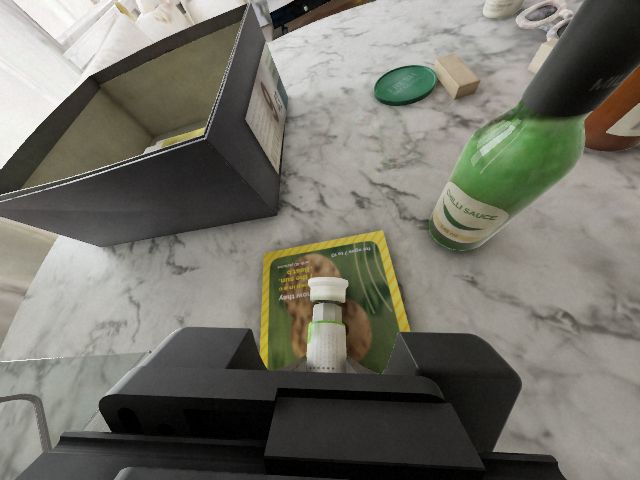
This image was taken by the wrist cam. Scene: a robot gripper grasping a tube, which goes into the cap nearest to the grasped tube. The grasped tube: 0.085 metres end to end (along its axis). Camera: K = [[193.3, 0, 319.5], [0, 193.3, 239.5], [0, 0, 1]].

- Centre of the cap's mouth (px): (327, 301)
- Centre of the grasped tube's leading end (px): (327, 307)
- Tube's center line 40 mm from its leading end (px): (326, 364)
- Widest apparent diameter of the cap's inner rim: 31 px
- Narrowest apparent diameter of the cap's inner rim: 3 px
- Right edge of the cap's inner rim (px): (343, 302)
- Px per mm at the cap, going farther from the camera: 0.1
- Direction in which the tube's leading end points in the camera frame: [0.04, -0.78, 0.62]
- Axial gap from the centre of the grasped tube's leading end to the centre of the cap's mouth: 5 mm
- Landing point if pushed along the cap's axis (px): (327, 302)
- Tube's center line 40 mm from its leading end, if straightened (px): (325, 364)

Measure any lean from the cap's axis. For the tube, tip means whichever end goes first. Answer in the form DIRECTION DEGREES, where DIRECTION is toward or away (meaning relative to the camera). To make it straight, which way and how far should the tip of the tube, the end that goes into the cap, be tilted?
toward 16

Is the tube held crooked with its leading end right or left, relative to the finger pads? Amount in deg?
0 degrees
